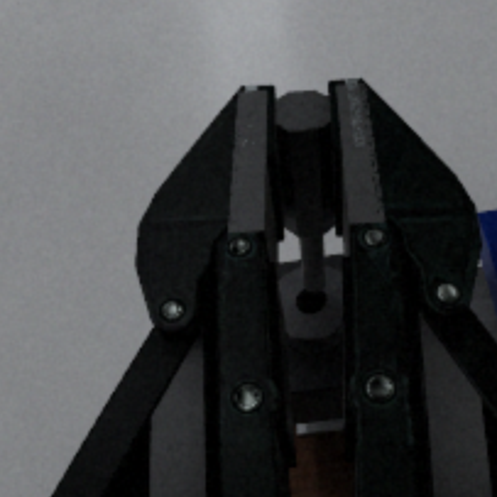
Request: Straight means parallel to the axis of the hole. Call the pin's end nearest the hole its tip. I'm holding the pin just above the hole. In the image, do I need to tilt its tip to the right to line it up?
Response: Yes
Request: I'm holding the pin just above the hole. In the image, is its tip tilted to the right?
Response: No
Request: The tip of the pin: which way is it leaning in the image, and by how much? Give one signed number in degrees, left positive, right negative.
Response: 7°
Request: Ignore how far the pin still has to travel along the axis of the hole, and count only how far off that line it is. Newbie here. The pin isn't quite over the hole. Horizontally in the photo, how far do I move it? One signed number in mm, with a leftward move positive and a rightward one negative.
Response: +2 mm
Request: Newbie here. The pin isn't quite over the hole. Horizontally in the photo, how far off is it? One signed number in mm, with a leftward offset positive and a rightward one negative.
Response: -2 mm
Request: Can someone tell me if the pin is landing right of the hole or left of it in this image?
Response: It's landing right of it.
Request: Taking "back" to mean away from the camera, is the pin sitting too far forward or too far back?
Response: too far back
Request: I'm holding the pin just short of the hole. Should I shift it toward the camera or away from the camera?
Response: I should shift it toward the camera.
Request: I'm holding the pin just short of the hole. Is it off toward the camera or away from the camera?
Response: It's off away from the camera.
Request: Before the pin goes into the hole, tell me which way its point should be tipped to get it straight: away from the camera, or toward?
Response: Away
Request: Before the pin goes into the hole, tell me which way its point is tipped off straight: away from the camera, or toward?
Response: Toward
